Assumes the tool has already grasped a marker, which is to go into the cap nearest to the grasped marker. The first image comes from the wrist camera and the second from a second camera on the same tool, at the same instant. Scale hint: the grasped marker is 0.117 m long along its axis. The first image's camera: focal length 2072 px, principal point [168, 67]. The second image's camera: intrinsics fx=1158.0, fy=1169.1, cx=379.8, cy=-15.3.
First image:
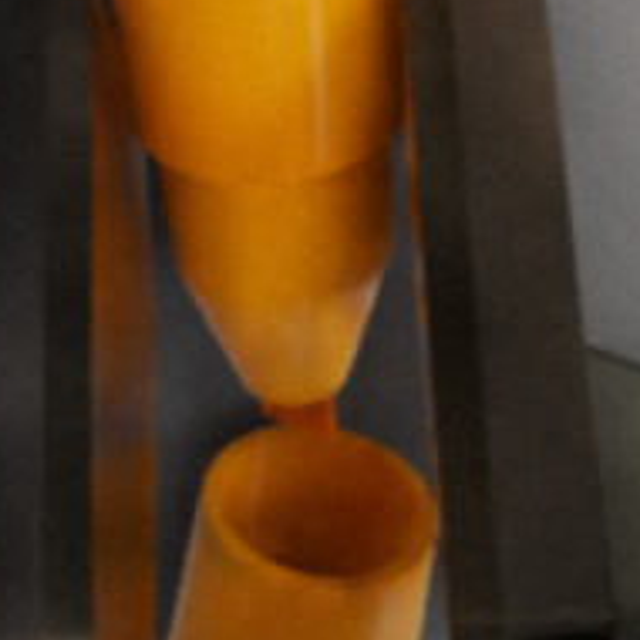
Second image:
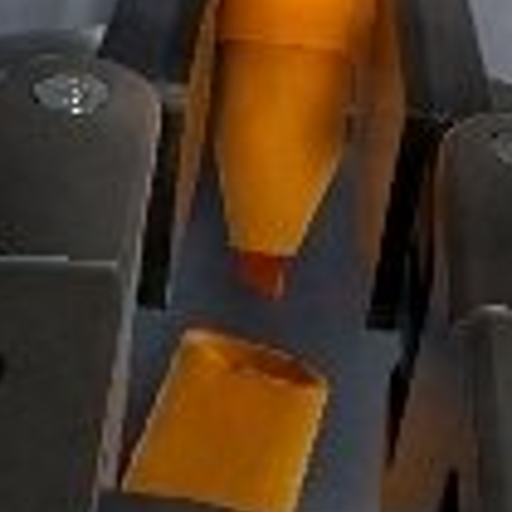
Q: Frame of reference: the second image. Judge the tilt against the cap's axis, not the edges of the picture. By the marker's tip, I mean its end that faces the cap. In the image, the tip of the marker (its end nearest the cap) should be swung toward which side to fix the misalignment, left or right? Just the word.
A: left

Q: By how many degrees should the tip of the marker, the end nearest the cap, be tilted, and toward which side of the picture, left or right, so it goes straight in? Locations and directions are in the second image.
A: 12° to the left
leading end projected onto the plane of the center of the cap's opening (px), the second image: [242, 352]
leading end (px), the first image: [308, 430]
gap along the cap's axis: 6 mm

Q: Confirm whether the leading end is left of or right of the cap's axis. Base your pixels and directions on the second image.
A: left
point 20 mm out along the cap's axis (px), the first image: [364, 267]
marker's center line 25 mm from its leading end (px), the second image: [295, 59]
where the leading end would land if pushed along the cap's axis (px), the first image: [297, 494]
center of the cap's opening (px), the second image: [256, 358]
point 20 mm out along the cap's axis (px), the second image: [321, 172]
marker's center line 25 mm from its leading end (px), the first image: [280, 118]

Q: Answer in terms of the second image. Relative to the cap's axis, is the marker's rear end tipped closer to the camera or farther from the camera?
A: closer

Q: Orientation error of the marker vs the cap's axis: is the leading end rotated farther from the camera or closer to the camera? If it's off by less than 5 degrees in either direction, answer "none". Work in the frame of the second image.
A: none
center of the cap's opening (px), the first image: [319, 502]

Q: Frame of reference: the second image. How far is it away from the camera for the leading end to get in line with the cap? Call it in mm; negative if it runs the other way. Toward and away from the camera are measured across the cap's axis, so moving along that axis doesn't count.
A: 0

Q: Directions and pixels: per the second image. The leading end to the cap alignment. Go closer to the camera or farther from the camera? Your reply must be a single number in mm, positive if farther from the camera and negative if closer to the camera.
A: 0
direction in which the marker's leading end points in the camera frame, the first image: [0.11, 0.84, 0.54]
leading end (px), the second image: [262, 298]
